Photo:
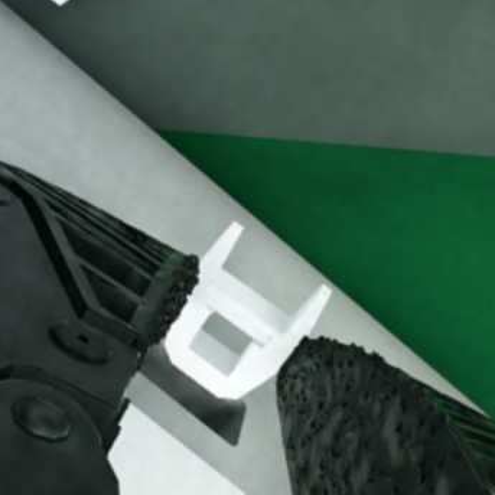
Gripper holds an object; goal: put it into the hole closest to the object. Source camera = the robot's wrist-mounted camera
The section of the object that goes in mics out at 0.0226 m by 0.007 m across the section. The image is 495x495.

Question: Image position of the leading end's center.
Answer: (200, 371)

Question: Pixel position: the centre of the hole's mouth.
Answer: (188, 383)

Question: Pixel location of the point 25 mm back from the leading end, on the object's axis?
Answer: (264, 281)

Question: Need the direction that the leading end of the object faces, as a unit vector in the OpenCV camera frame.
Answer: [-0.47, 0.77, 0.43]

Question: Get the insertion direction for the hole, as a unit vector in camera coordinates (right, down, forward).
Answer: [-0.63, 0.65, 0.43]

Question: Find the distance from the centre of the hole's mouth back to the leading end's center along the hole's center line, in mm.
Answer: 4.3 mm

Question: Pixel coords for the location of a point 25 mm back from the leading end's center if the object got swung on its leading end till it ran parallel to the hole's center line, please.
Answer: (286, 298)

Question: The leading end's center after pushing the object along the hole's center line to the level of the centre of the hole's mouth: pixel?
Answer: (186, 382)

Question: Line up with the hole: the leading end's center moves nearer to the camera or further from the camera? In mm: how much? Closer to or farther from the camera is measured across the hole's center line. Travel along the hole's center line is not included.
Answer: Further, 0.4 mm

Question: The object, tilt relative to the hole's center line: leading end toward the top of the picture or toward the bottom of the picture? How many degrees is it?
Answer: Down, 11°

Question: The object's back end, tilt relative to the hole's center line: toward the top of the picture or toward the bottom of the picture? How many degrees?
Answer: Up, 11°

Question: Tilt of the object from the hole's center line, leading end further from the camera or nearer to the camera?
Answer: Further

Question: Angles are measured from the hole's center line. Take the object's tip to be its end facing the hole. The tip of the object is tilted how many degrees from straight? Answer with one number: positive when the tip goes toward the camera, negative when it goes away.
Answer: -3°

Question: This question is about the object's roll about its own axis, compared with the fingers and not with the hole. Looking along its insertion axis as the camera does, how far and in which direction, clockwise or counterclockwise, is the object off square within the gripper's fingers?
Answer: It's 11° clockwise off square in the fingers.

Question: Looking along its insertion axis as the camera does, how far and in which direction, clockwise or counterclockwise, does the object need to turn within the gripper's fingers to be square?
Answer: It needs to turn 11° counterclockwise in the fingers.

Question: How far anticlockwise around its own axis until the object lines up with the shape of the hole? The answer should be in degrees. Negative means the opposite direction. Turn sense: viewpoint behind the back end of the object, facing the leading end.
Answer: 9
